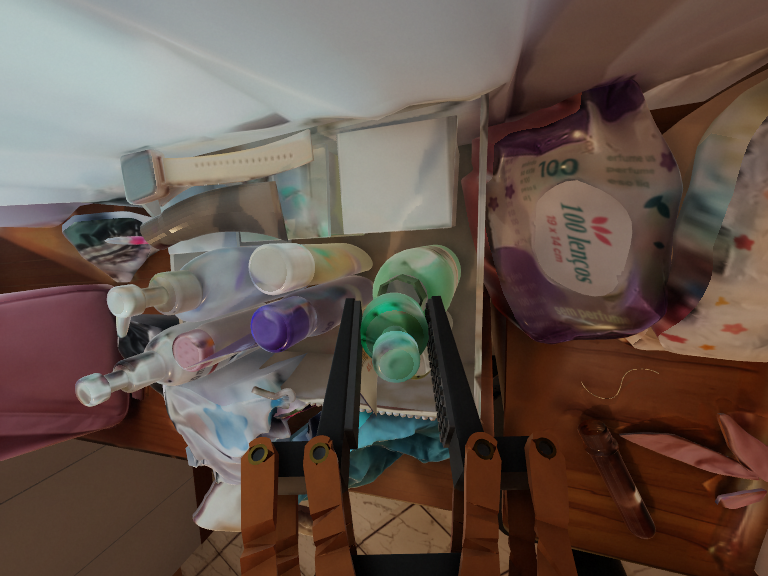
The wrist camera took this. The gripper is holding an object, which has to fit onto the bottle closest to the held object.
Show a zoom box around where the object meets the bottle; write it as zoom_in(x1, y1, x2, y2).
zoom_in(310, 260, 440, 390)
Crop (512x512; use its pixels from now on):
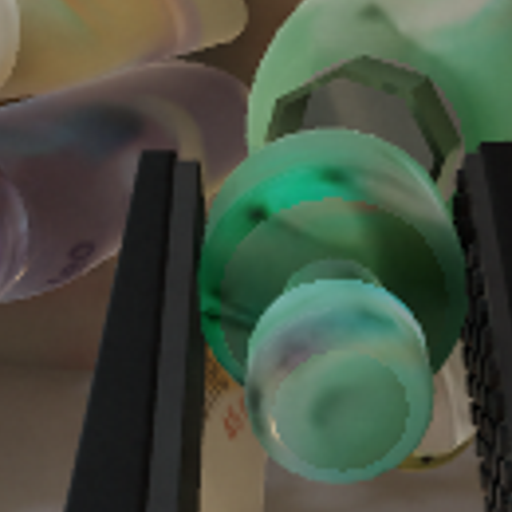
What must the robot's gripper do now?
Tilt the object's back end 17° to the left and 7° toward the top of the picture, pivoting on its leading end. Shift the object 8.6 mm toward the top of the picture. Then slide it straight on.
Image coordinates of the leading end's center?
[328, 245]
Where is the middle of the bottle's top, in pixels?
[349, 162]
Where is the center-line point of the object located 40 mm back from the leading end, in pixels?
[340, 400]
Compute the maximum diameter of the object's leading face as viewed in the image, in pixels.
249 px
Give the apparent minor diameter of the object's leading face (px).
228 px
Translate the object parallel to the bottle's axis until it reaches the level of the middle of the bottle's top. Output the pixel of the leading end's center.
[353, 220]
